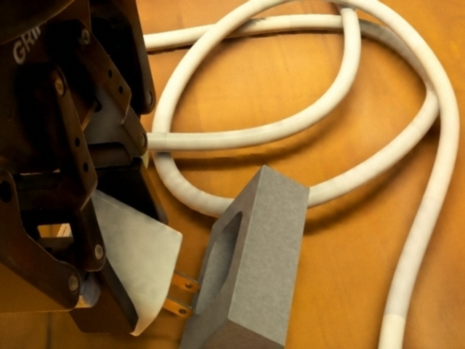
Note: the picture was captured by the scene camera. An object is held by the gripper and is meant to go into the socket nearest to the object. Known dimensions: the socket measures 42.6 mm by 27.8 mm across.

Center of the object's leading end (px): [195, 301]
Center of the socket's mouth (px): [219, 261]
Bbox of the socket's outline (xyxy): [196, 211, 242, 313]
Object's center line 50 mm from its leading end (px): [80, 244]
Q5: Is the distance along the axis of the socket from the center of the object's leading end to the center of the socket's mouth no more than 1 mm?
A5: Yes
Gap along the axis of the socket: 0 mm
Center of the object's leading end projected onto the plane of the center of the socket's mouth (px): [196, 302]
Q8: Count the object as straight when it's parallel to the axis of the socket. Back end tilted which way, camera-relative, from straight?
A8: Toward the camera.
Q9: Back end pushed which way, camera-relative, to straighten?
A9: Away from the camera.
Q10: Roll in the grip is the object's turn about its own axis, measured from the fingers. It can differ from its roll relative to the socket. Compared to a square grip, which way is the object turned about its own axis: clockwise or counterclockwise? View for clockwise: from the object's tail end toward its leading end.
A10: Counterclockwise
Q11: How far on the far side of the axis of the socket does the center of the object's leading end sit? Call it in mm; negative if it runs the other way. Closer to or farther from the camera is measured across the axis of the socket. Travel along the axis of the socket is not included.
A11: 5
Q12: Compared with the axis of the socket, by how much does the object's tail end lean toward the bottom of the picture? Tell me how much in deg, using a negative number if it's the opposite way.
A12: -1
